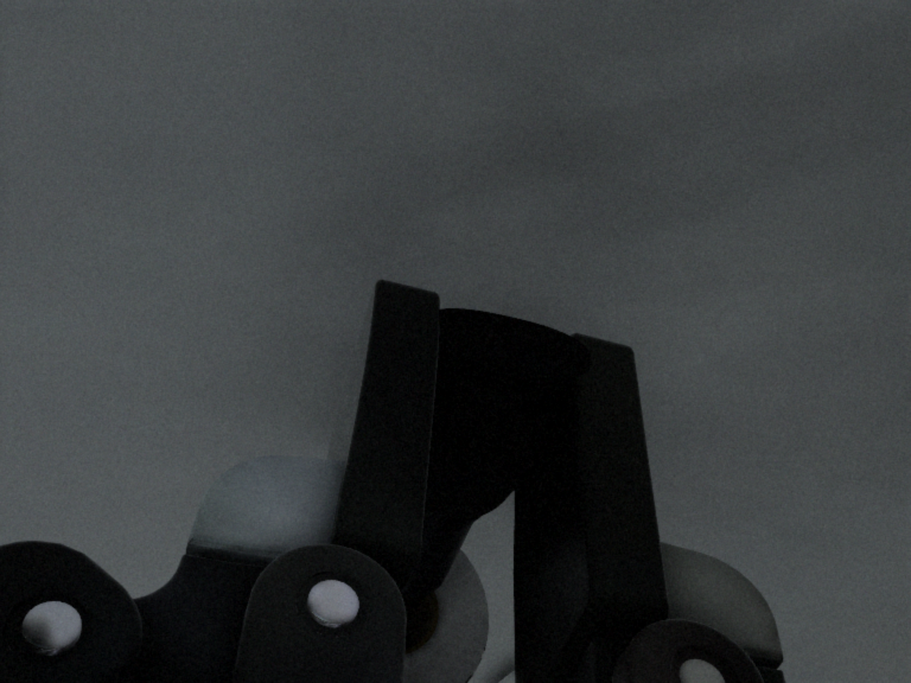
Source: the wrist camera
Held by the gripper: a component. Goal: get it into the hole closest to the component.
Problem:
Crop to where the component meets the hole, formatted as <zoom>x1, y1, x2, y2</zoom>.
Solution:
<zoom>250, 293, 640, 683</zoom>
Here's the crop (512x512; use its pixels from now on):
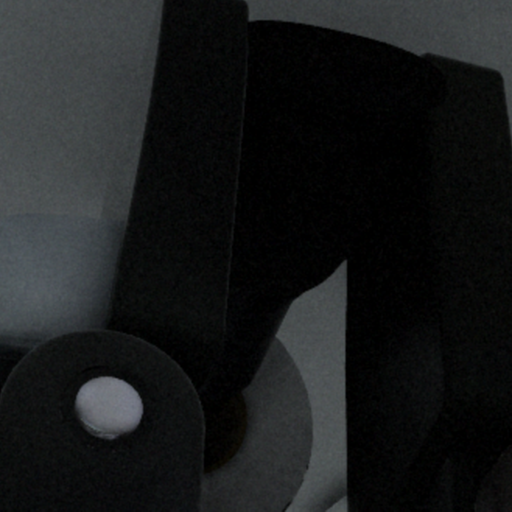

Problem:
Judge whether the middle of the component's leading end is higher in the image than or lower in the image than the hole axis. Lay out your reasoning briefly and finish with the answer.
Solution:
Leading end at [207, 355], hole at [184, 412]
Gap along the axis ≈ 10.2 mm
Pushed straight in, it lands at [184, 390]
Its miss has a component of 22.4 px up in the image
Scale that way ≈ 8.71 px/mm
Offset = 22.4 / 8.71 = 2.6 mm
Answer: higher

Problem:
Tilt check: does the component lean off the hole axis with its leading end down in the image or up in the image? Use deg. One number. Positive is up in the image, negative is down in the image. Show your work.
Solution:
Leading end at [207, 355]
30 mm back along its center line: [282, 189]
If it were straight, that would be at [295, 226]
The difference has a component of 36.0 px up in the image
At about 9.93 px/mm, that's 36.0 / 9.93 = 3.6 mm
Its tail end leans asin(3.6 / 30) = 7° that way, so its leading end points down in the image
Answer: -7
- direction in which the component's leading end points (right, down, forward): [-0.26, 0.65, 0.72]
